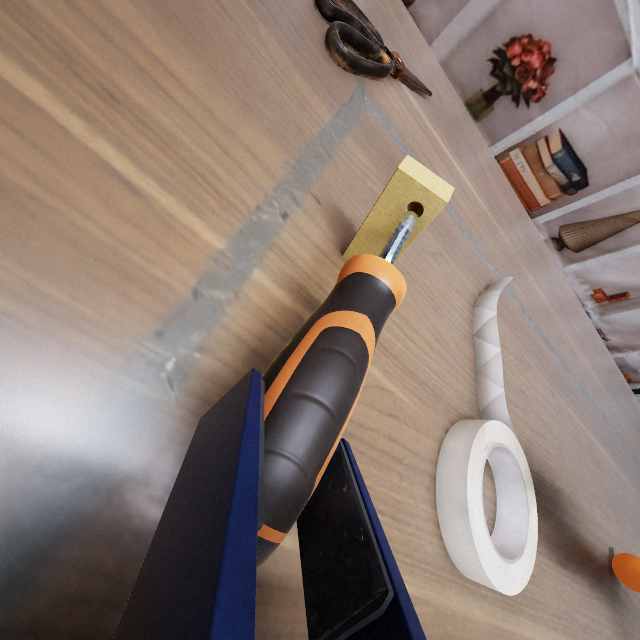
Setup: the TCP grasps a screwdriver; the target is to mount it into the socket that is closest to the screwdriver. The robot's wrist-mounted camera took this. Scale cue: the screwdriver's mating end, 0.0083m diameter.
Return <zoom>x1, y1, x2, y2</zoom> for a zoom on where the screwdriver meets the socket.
<zoom>380, 180, 480, 280</zoom>
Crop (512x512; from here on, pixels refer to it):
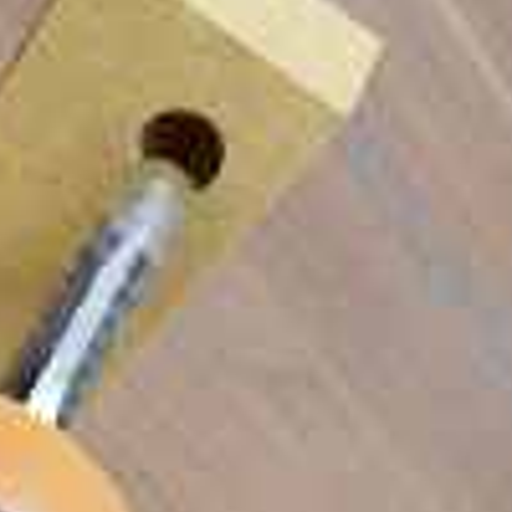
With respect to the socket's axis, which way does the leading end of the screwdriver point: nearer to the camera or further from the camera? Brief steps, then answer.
Leading end at [156, 191]
30 mm back along its center line: [51, 372]
If it were straight, that would be at [70, 340]
The difference has a component of 39.6 px further from the camera
At about 8.61 px/mm, that's 39.6 / 8.61 = 4.6 mm
Its tail end leans asin(4.6 / 30) = 9° that way, so its leading end points nearer to the camera
Answer: Nearer
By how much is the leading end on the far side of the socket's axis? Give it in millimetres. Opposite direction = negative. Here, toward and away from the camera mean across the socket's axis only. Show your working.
Leading end at [156, 191], socket at [178, 153]
Gap along the axis ≈ 5.2 mm
Pushed straight in, it lands at [169, 169]
Its miss has a component of 17.7 px further from the camera
Scale that way ≈ 8.81 px/mm
Offset = 17.7 / 8.81 = 2.0 mm
Answer: 2.0
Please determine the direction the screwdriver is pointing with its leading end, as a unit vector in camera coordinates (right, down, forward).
[0.49, -0.75, 0.44]
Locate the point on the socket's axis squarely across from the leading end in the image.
[165, 176]
